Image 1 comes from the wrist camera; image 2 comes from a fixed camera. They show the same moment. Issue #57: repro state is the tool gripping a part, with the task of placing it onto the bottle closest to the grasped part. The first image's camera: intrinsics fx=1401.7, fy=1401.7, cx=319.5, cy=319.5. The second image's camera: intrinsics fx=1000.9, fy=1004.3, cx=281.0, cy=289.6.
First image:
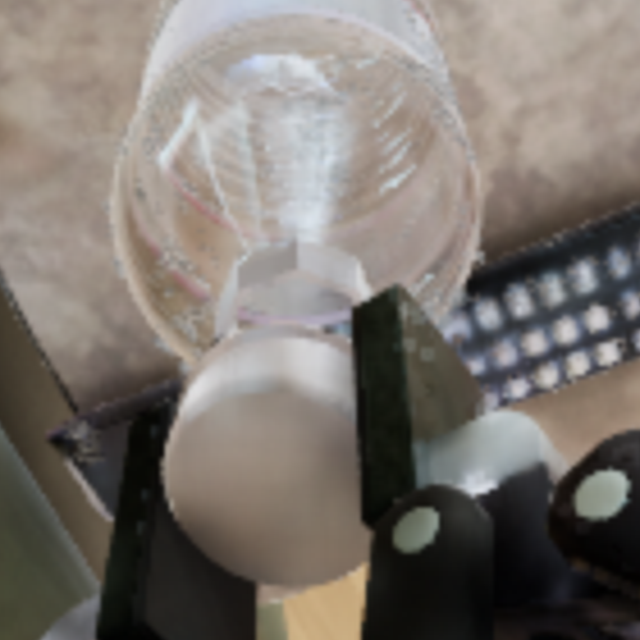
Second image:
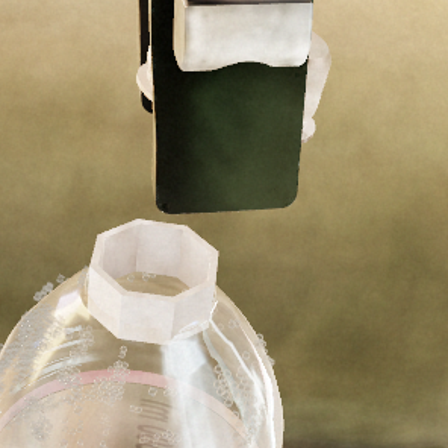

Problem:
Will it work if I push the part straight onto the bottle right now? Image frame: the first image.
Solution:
Not yet. Swing the part's tail end 13° to the right and 5° away from the viewer, pivoting on its leading end. Move the part 0.6 mm to the right and 9.1 mm away from the viewer. Then guide it straight on.
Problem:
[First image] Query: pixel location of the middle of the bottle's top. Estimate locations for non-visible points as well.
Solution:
(298, 342)
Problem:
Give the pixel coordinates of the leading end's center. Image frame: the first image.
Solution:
(296, 431)
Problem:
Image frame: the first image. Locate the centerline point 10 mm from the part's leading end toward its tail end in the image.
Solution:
(279, 474)
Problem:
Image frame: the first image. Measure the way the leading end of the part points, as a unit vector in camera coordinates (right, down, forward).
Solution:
[0.19, -0.43, 0.88]
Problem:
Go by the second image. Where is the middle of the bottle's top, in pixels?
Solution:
(155, 259)
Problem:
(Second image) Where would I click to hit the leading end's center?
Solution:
(225, 104)
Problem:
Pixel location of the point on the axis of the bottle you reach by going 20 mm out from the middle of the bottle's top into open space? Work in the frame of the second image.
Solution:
(165, 169)
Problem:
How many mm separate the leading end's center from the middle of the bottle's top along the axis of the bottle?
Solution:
36.0 mm
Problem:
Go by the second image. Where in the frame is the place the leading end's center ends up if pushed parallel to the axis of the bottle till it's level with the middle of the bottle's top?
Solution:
(200, 274)
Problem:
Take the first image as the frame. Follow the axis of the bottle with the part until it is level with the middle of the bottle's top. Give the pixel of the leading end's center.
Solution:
(292, 289)
